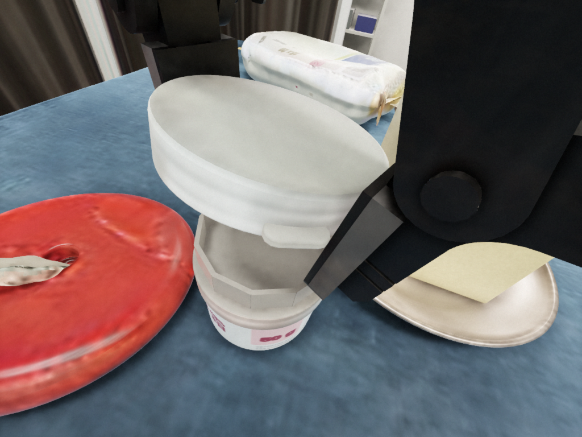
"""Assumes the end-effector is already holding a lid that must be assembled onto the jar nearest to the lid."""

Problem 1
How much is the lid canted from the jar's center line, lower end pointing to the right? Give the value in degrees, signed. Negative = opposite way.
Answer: -8.4
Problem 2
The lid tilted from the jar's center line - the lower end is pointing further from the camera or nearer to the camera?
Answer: nearer
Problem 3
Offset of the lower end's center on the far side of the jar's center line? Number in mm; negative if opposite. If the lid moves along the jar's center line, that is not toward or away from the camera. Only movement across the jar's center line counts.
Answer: 0
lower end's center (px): x=271, y=161
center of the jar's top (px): x=269, y=228
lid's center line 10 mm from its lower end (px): x=281, y=123
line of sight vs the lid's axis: 60.9°
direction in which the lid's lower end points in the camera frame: [-0.28, 0.71, 0.65]
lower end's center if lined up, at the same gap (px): x=276, y=162
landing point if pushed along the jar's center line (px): x=265, y=228
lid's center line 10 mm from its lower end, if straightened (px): x=275, y=123
